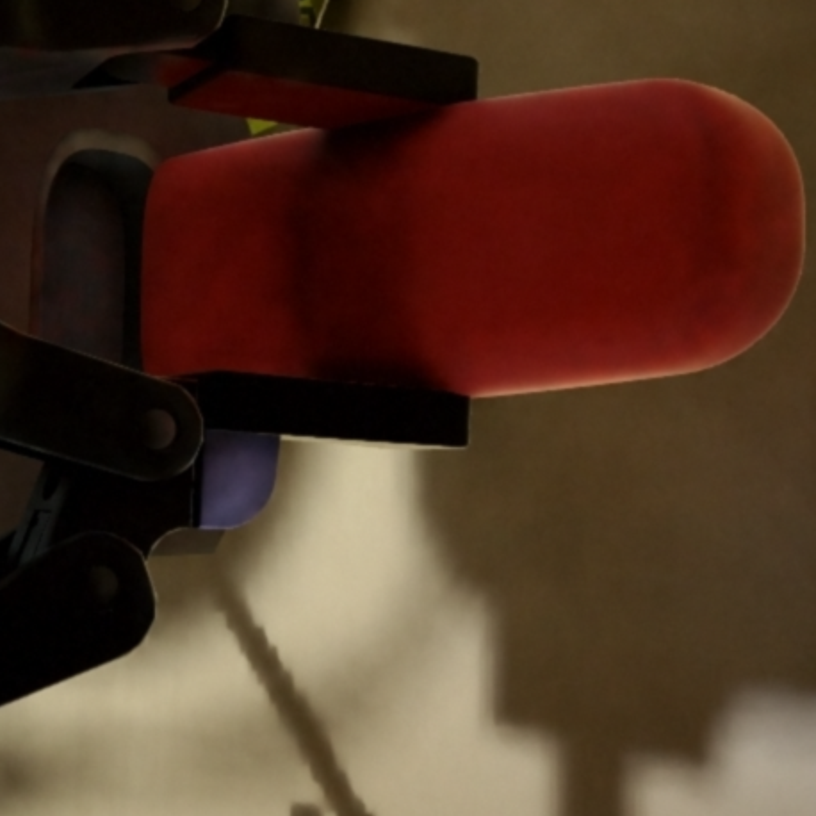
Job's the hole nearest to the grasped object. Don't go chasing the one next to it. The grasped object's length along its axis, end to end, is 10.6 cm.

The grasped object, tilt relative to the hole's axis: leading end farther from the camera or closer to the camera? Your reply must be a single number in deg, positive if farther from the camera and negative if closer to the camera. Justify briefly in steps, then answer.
If it were straight, the grasped object would be seen about 38° from end-on
It's seen about 38° from end-on
Its rear end leans 38 - 38 = 0°
=> 0

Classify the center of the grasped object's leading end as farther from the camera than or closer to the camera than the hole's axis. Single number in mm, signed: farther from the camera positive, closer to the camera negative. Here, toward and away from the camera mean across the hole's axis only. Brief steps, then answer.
Leading end at (187, 284), hole at (107, 297)
Gap along the axis ≈ 2.1 mm
Pushed straight in, it lands at (180, 285)
Its miss has a component of 74.0 px farther from the camera
Scale that way ≈ 4.95 px/mm
Offset = 74.0 / 4.95 = 14.9 mm
=> 14.9

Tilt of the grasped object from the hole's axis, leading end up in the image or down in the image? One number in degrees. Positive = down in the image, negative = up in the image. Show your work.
Leading end at (187, 284)
50 mm back along its center line: (406, 257)
If it were straight, that would be at (409, 263)
The difference has a component of 6.8 px up in the image
At about 7.23 px/mm, that's 6.8 / 7.23 = 0.9 mm
Its rear end leans asin(0.9 / 50) = 1° that way, so its leading end points down in the image
=> 1
